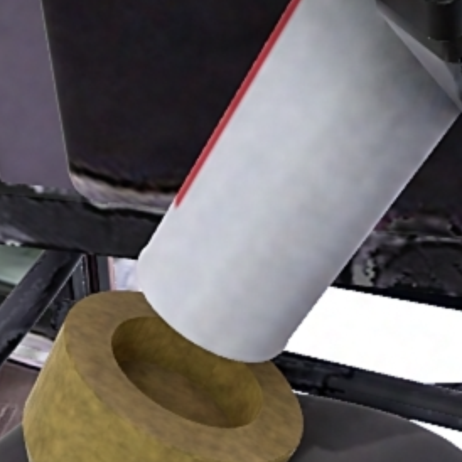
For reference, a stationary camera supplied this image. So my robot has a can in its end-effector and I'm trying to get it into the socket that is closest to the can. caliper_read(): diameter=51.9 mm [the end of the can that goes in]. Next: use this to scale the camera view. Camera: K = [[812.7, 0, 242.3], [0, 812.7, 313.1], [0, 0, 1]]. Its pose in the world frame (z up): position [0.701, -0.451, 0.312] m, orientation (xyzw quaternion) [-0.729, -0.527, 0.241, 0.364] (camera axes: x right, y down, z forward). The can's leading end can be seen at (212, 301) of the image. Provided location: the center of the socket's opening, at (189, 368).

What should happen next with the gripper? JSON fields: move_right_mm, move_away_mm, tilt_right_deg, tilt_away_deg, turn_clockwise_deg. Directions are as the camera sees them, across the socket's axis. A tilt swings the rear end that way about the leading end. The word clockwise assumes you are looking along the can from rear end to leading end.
{"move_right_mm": 4.1, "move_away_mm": -0.6, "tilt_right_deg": -4, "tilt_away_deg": 4, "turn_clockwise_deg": 0}
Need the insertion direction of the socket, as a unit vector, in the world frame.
[0.00, -0.46, -0.89]
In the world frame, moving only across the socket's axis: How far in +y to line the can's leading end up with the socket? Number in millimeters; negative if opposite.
3
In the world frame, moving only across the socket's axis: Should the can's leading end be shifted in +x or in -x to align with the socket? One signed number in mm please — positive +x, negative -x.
3
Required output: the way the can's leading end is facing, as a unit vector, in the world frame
[-0.10, -0.47, -0.88]
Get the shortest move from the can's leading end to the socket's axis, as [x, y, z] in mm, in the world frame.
[2.7, 2.7, -1.4]
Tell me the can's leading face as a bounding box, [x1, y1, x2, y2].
[135, 245, 285, 363]
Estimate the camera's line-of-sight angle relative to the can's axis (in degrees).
61°
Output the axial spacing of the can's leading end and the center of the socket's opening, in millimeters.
24 mm
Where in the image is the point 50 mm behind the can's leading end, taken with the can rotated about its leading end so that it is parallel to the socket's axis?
(293, 158)
